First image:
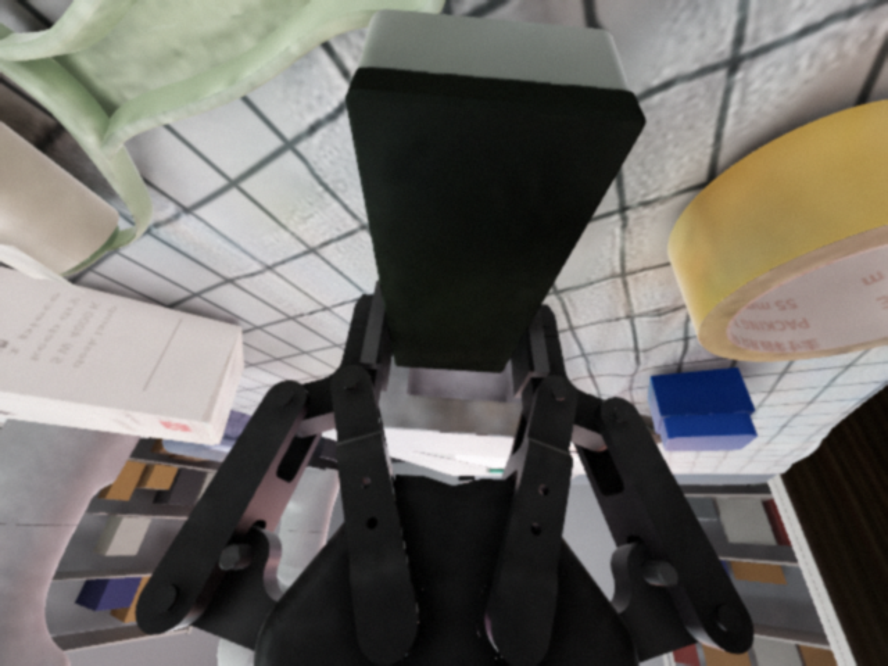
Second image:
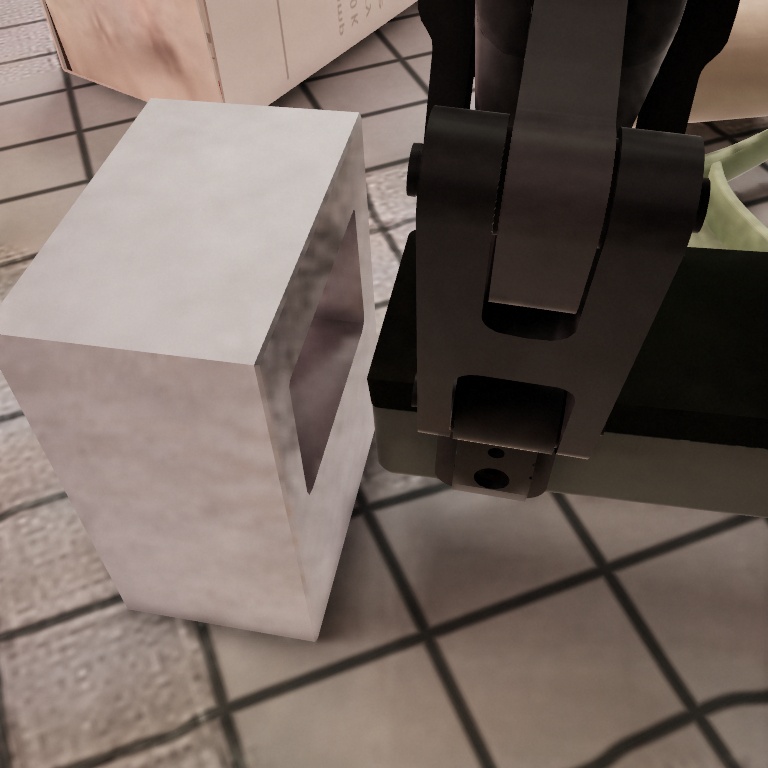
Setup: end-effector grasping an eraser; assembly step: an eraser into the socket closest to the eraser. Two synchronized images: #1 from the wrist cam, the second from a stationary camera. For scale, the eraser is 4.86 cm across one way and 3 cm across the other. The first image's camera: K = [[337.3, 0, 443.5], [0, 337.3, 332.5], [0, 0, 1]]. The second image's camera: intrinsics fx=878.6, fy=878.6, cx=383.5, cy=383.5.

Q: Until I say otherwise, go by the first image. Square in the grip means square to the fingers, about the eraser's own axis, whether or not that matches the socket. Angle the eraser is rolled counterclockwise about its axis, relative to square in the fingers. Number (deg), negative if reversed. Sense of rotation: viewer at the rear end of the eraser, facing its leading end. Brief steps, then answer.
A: Across its leading end, its midline runs from (399, 337) to (500, 344)
Square in the fingers, that would run from (399, 338) to (500, 344)
So it's rolled about 0°
Answer: 0

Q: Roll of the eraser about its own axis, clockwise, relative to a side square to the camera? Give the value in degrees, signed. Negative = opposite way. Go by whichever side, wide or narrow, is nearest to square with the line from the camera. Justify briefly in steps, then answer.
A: Across its leading end, its midline runs from (399, 337) to (500, 344)
Square to the camera, that would run from (400, 332) to (500, 349)
So it's rolled about 6° counterclockwise
Answer: -6

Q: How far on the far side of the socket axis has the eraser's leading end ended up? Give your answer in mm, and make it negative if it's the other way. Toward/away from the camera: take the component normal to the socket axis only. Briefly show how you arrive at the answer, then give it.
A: The first image: leading end at (449, 341), socket at (465, 363)
The second image: leading end at (391, 346), socket at (332, 349)
Let g be the gap along the axis, d the offset away from the first image's camera, and s the offset to the right in the first image
s ≈ -9.3 mm
In the first image it looks 8.2 mm out along the axis: 0.43 g + 0.9 d + 0.06 s = 8.2
In the second image it looks 12.9 mm out along the axis: 0.97 g + 0.14 d - 0.18 s = 12.9
Solving: g = 10.9 mm, d = 4.5 mm
Answer: 4.5

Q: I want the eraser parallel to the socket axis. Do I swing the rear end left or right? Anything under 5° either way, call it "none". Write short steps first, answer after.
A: Leading end at (449, 341)
50 mm back along its center line: (461, 274)
If it were straight, that would be at (460, 270)
The difference has a component of 1.0 px right
At about 3.01 px/mm, that's 1.0 / 3.01 = 0.3 mm
Its rear end leans asin(0.3 / 50) = 0° that way
Answer: none

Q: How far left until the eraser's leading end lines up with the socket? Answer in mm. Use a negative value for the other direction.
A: -9.3

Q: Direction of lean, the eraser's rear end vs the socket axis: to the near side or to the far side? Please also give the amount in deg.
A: near side, 2°
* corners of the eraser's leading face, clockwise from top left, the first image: (402, 310), (499, 317), (501, 374), (395, 367)
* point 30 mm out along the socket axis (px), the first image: (473, 333)
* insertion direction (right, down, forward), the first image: [-0.06, 0.49, 0.87]
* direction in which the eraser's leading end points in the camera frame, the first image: [-0.06, 0.47, 0.88]
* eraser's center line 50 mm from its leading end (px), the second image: (624, 368)
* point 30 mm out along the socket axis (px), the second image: (473, 366)
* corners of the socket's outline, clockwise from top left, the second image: (355, 205), (364, 323), (308, 500), (287, 386)
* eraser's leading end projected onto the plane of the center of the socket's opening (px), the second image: (344, 341)
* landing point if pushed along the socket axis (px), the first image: (448, 351)

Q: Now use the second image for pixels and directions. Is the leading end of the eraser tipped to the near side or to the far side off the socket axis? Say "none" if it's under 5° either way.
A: none

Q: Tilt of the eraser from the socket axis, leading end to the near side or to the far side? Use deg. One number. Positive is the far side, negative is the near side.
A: 1
